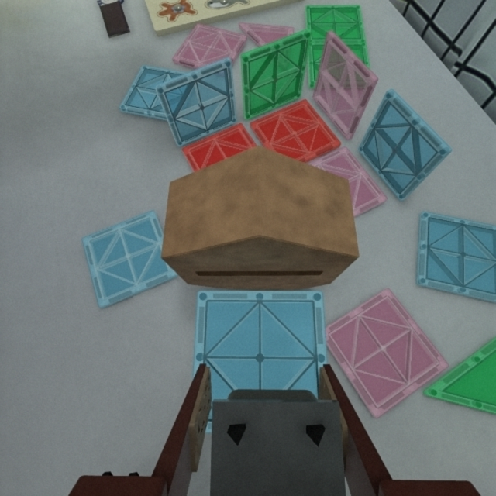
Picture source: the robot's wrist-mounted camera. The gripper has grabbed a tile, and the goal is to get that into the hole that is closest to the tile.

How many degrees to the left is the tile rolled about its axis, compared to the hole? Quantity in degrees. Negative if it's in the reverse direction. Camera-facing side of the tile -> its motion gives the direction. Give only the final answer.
0

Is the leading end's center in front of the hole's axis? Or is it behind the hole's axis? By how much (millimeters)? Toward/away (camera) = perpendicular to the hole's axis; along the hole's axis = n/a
Can't tell exactly from this view: somewhere between 12 mm in front and 1 mm in front. I'd look again from closer, or from another side.

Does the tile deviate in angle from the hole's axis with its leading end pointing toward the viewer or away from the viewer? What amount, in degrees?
5° toward

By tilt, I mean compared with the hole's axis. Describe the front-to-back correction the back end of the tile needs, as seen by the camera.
Leaning toward the camera
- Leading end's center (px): [259, 291]
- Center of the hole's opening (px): [258, 273]
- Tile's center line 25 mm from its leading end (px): [259, 334]
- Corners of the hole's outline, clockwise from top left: [194, 271], [323, 270], [320, 275], [198, 275]
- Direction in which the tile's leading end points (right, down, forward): [0.01, -0.96, 0.27]
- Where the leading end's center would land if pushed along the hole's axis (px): [259, 271]
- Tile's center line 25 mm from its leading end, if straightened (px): [260, 334]
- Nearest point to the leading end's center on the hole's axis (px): [258, 292]
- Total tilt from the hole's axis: 5°
